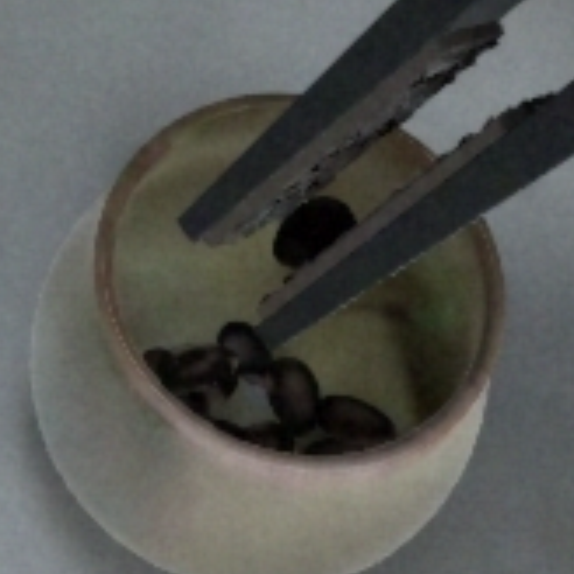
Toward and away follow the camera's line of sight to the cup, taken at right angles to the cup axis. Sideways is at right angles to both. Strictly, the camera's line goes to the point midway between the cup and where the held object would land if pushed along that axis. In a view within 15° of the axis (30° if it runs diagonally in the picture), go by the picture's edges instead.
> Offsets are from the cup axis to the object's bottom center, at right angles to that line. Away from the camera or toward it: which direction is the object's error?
Away from the camera.
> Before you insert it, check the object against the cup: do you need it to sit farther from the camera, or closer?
Closer
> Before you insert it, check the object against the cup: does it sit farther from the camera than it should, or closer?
Farther
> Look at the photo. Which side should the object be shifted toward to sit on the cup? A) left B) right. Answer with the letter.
B
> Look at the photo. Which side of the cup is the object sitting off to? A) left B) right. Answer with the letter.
A
